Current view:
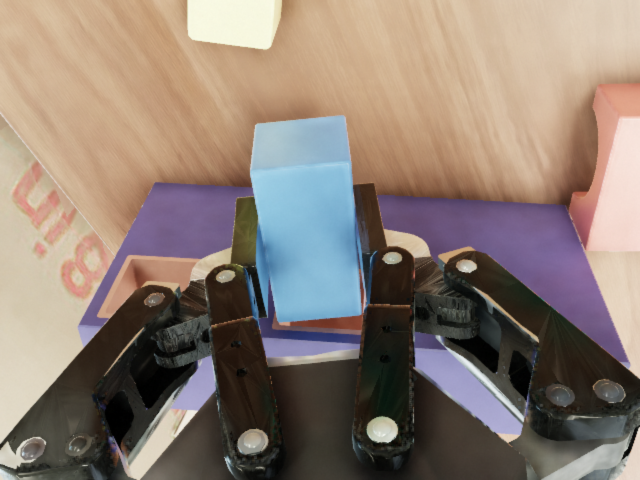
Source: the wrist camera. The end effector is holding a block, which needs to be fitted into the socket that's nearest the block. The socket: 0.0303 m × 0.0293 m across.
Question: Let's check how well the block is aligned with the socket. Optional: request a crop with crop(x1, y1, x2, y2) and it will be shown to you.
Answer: crop(150, 100, 430, 380)
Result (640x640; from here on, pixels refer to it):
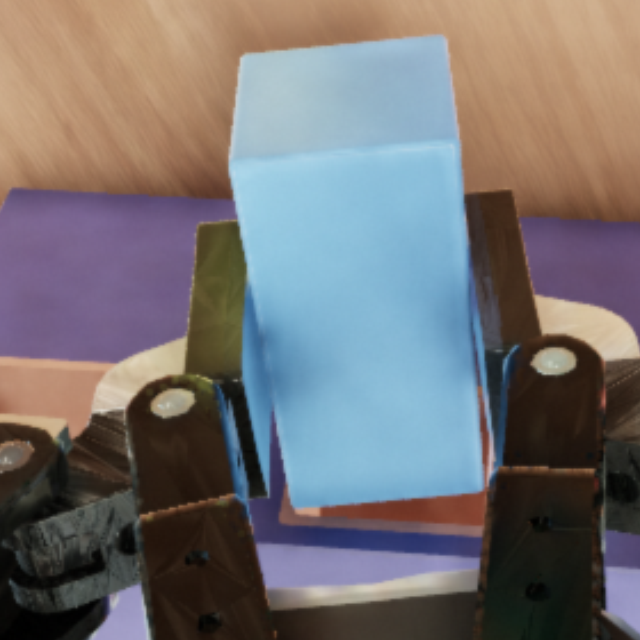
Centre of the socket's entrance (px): (398, 452)
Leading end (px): (385, 436)
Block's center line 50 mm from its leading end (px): (350, 161)
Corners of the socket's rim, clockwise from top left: (317, 384), (494, 395), (490, 527), (293, 514)
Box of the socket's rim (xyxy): [293, 384, 494, 527]
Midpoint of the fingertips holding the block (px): (363, 256)
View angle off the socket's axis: 47°
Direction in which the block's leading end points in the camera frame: [0.09, 0.79, 0.61]
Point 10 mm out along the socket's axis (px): (400, 403)
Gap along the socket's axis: 3.5 mm
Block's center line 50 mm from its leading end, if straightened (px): (390, 158)
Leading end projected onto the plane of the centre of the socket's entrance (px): (385, 453)
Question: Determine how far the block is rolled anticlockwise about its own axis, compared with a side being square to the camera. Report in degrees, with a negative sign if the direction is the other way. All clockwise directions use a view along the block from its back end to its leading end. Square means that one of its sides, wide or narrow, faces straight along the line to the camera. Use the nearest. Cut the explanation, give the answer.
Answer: -3
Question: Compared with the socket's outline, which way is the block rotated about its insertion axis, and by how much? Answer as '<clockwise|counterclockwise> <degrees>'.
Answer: counterclockwise 6
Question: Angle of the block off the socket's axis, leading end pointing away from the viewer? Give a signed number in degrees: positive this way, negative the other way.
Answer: 0
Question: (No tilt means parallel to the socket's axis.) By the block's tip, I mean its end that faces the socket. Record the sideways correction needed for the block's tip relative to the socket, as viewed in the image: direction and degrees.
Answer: Left, 6°
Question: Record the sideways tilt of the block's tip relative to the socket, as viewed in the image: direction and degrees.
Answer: Right, 6°
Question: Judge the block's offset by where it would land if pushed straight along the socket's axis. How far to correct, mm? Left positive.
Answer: -2.1 mm
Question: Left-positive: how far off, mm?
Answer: 2.1 mm
